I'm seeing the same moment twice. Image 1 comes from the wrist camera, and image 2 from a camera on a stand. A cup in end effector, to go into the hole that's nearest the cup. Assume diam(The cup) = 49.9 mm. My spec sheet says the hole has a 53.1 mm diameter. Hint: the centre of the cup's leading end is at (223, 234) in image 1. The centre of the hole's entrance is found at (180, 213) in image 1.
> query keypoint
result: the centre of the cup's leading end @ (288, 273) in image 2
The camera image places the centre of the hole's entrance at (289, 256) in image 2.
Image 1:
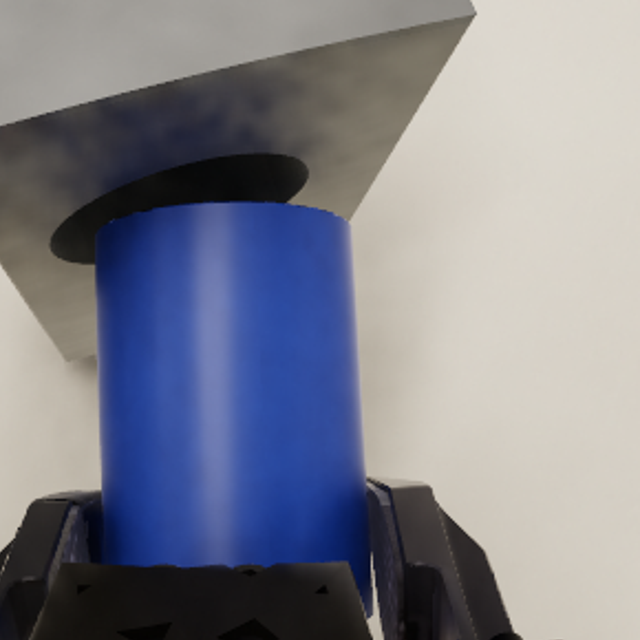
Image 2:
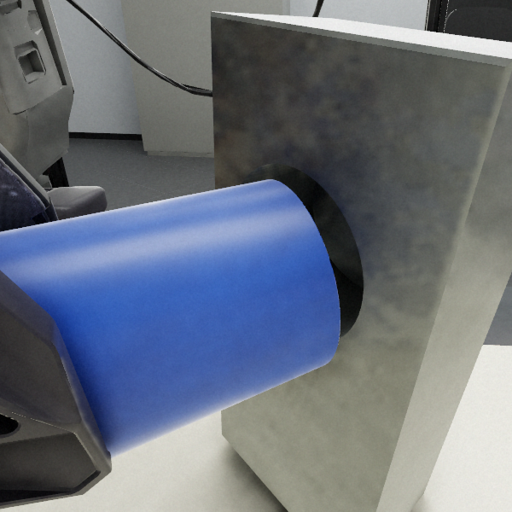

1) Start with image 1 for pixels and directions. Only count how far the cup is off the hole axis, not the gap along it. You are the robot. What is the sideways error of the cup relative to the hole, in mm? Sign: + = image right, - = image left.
+6.8 mm

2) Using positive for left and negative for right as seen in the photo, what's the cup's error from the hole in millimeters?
-6.8 mm

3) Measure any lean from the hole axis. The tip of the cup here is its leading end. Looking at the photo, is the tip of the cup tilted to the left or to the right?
To the right.

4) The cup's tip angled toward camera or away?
toward

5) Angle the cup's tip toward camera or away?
away
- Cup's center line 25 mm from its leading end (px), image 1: (228, 362)
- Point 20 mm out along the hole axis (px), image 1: (209, 309)
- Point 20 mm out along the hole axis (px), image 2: (231, 282)
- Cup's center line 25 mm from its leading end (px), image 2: (194, 302)
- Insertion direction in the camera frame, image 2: [0.70, -0.30, 0.64]
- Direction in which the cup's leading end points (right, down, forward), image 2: [0.87, -0.24, 0.44]
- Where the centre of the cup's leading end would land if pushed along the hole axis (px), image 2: (306, 264)
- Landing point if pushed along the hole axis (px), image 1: (213, 203)
